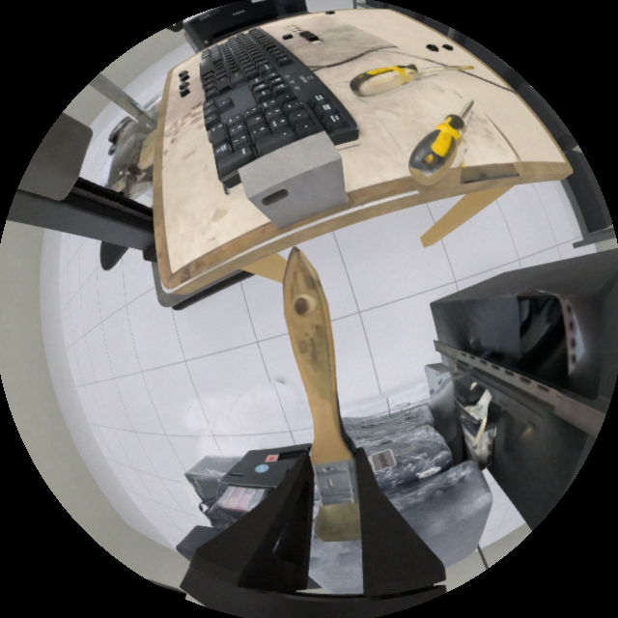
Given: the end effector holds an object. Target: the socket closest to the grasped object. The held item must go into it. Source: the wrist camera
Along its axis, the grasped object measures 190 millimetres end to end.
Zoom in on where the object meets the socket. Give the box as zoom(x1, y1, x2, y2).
zoom(190, 140, 420, 370)
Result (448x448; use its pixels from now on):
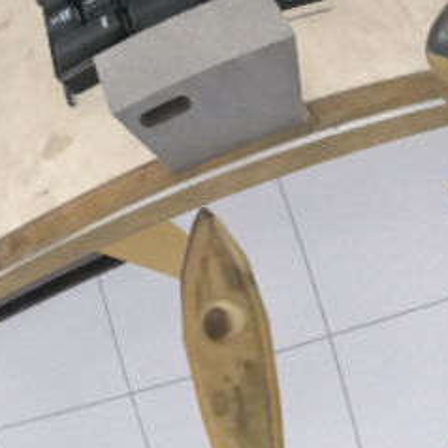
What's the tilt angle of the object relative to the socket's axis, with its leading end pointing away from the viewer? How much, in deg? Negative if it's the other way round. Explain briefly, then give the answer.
If it were straight, the object would be seen about 71° from end-on
It's seen about 63° from end-on
Its back end leans 71 - 63 = 8° toward the viewer, so its leading end points away from the viewer
So: 8
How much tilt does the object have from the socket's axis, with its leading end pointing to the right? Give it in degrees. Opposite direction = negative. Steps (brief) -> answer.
Leading end at [204, 209]
50 mm back along its center line: [237, 389]
If it were straight, that would be at [267, 380]
The difference has a component of 30.6 px to the left
At about 3.86 px/mm, that's 30.6 / 3.86 = 7.9 mm
Its back end leans asin(7.9 / 50) = 9° that way, so its leading end points to the right
So: 9
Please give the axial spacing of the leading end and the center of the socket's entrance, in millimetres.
34.7 mm
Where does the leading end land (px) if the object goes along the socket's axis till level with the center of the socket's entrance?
[166, 112]
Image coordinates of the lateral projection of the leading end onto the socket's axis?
[202, 209]
